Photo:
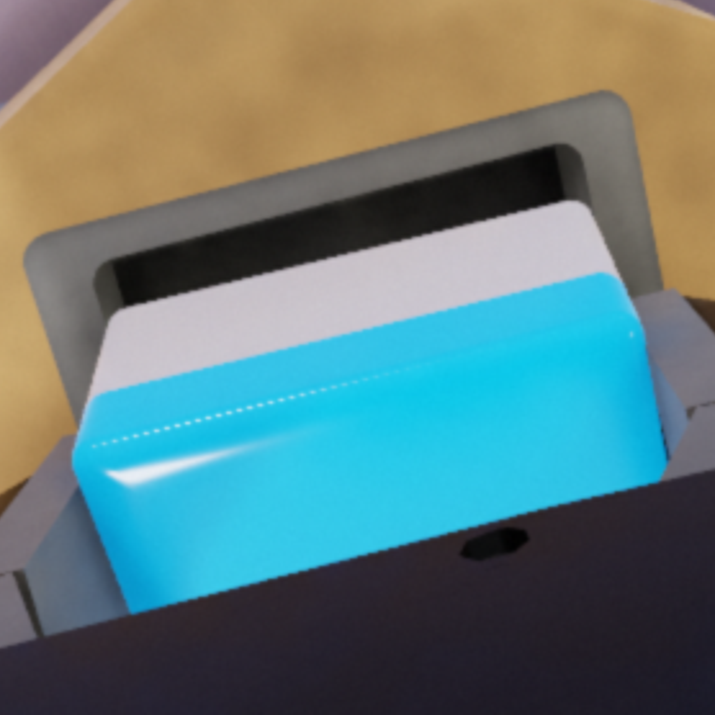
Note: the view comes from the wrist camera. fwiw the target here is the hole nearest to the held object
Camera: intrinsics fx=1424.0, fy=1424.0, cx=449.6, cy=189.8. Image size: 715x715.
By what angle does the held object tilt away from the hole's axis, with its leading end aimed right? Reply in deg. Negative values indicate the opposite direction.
5
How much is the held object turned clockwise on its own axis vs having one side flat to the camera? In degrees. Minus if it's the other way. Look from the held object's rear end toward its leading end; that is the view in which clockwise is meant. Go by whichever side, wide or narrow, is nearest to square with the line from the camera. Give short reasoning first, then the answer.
Across its leading end, its midline runs from [155, 452] to [616, 341]
Square to the camera, that would run from [147, 421] to [620, 373]
So it's rolled about 9° counterclockwise
=> -9
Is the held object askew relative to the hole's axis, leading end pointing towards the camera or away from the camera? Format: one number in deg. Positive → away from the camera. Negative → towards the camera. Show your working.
If it were straight, the held object would be seen about 25° from end-on
It's seen about 31° from end-on
Its rear end leans 31 - 25 = 6° away from the camera, so its leading end points towards the camera
=> -6
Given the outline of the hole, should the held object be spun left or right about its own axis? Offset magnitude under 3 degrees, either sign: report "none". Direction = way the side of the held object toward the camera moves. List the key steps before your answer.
Across its leading end, its midline runs from [155, 452] to [616, 341]
Matched to the hole, that would run from [154, 449] to [617, 344]
So it's rolled about 1° left
=> none
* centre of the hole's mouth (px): [379, 366]
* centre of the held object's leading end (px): [386, 397]
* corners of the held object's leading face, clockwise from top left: [102, 308], [586, 191], [644, 478], [204, 584]
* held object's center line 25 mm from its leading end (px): [399, 538]
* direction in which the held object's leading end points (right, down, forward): [-0.09, -0.39, 0.92]
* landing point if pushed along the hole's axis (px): [377, 366]
